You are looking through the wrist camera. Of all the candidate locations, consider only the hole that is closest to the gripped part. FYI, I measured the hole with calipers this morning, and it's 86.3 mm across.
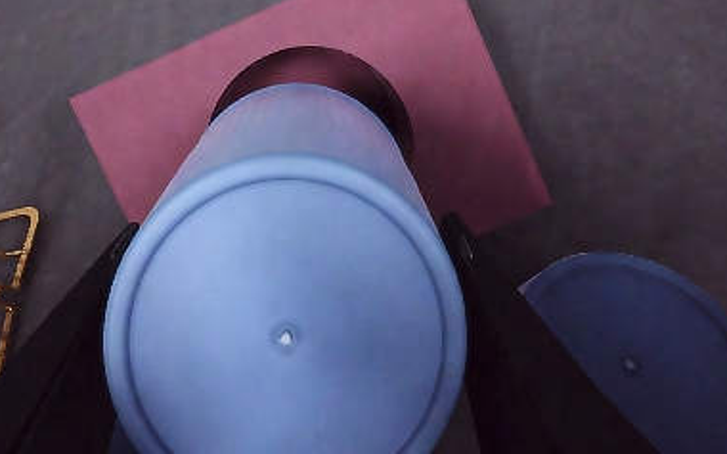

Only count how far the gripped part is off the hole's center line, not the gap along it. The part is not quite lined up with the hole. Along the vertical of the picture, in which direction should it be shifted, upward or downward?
Upward
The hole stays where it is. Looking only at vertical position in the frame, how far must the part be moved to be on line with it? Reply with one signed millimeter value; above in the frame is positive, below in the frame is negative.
+12.8 mm
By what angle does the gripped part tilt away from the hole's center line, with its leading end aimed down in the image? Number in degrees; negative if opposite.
+6
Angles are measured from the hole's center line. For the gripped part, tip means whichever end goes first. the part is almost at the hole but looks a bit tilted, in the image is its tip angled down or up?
its tip is angled down.
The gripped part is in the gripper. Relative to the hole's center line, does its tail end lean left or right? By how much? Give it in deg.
0°
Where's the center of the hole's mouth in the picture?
[310, 150]
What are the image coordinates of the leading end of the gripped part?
[297, 194]
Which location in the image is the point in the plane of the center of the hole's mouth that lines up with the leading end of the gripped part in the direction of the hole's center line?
[298, 180]
